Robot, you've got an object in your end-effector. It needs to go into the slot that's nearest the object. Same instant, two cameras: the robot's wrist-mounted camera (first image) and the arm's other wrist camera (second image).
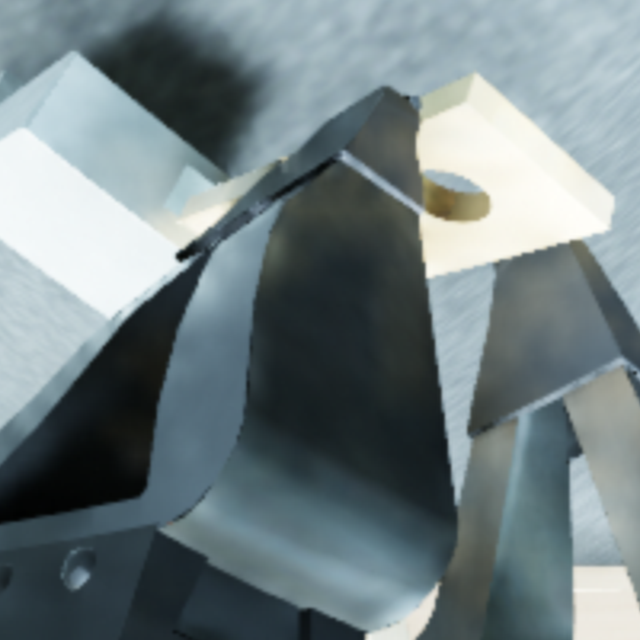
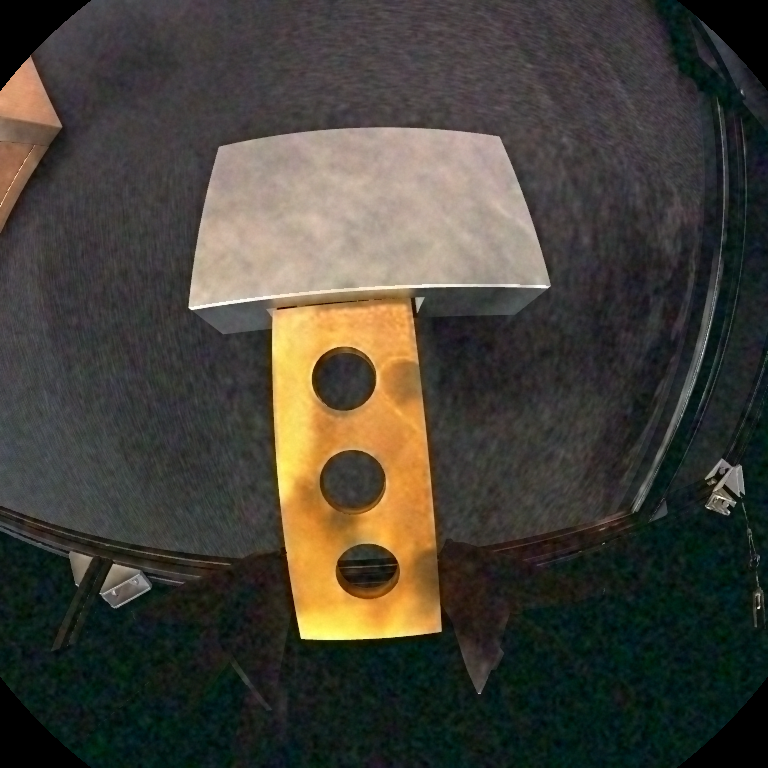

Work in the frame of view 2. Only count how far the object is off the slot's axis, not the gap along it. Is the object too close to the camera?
Yes.
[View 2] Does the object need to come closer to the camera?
No.
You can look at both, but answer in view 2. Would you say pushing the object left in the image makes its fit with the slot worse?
Yes
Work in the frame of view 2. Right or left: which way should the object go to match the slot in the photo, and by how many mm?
Right, 1 mm
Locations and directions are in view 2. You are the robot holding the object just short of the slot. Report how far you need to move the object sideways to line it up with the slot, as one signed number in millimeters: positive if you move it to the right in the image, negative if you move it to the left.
+1 mm
